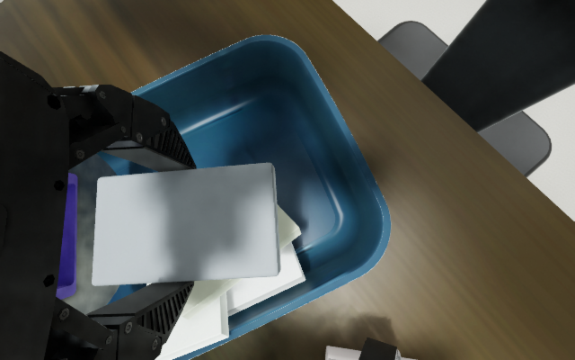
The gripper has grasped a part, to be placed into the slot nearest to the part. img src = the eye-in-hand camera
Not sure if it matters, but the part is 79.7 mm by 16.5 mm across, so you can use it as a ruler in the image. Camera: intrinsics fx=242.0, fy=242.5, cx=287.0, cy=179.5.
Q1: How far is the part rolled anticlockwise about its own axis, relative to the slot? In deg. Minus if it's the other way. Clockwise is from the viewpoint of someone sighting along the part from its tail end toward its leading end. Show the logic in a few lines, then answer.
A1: Across its leading end, its midline runs from (99, 283) to (104, 179)
Matched to the slot, that would run from (99, 283) to (104, 179)
So it's rolled about 0°
Answer: 0
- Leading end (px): (102, 229)
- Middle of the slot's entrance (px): (64, 233)
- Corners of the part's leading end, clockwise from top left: (96, 177), (112, 180), (107, 280), (89, 286)
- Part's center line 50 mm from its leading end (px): (164, 225)
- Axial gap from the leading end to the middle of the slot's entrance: 32.2 mm
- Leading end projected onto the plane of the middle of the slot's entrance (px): (63, 234)
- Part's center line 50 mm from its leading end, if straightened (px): (164, 221)
